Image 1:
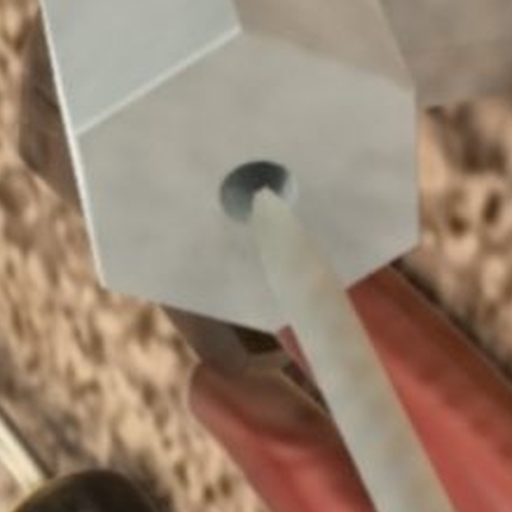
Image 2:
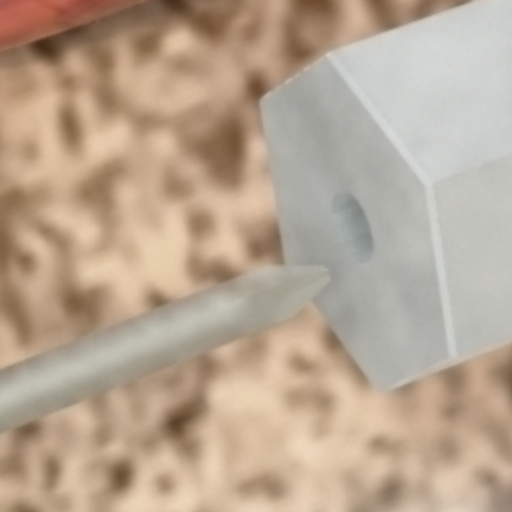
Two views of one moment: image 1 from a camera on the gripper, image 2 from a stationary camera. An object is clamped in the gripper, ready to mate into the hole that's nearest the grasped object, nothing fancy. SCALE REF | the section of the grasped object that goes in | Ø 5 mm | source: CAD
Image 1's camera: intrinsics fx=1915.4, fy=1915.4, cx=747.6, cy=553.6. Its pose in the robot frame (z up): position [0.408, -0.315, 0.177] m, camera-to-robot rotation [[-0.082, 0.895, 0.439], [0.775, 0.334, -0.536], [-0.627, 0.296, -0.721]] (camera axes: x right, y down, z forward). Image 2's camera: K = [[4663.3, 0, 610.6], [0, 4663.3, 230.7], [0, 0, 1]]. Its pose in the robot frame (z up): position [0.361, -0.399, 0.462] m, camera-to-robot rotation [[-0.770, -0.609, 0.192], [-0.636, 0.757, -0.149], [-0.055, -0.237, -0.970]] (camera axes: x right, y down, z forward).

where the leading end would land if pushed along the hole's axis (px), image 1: (251, 158)
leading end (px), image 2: (327, 272)
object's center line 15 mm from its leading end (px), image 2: (168, 335)
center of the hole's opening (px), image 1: (258, 193)
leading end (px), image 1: (262, 193)

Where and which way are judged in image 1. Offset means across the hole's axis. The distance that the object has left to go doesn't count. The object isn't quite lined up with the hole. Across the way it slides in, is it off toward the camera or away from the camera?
toward
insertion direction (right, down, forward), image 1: [-0.35, -0.72, 0.60]
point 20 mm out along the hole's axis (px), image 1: (307, 347)
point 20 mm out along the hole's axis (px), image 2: (149, 302)
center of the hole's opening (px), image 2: (352, 226)
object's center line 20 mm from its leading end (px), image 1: (341, 356)

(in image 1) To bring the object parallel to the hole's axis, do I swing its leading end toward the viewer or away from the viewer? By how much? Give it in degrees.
4 deg away
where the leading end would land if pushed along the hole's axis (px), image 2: (375, 254)
